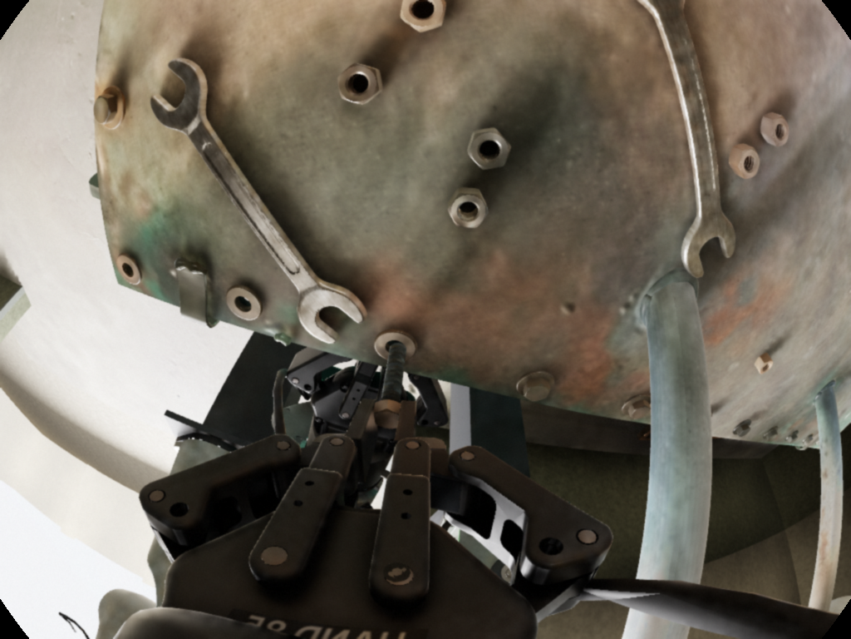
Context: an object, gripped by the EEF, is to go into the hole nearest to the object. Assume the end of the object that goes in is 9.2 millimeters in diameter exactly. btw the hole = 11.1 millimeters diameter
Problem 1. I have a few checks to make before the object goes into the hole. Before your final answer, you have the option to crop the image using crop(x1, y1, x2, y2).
crop(340, 300, 440, 400)
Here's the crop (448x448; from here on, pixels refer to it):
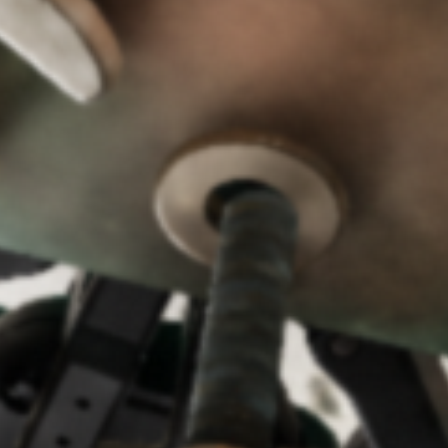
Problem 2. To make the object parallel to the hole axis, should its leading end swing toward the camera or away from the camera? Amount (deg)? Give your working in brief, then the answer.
Leading end at (262, 213)
30 mm back along its center line: (233, 410)
If it were straight, that would be at (228, 407)
The difference has a component of 3.0 px away from the camera
At about 5.83 px/mm, that's 3.0 / 5.83 = 0.5 mm
Its rear end leans asin(0.5 / 30) = 1° that way, so its leading end points toward the camera
=> away, 1°
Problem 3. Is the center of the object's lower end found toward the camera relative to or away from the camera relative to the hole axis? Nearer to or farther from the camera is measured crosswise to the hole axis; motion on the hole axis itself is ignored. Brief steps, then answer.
Leading end at (262, 213), hole at (248, 211)
Gap along the axis ≈ 2.8 mm
Pushed straight in, it lands at (264, 197)
Its miss has a component of 16.4 px toward the camera
Scale that way ≈ 5.93 px/mm
Offset = 16.4 / 5.93 = 2.8 mm
=> toward
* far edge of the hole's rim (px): (243, 243)
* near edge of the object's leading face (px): (267, 186)
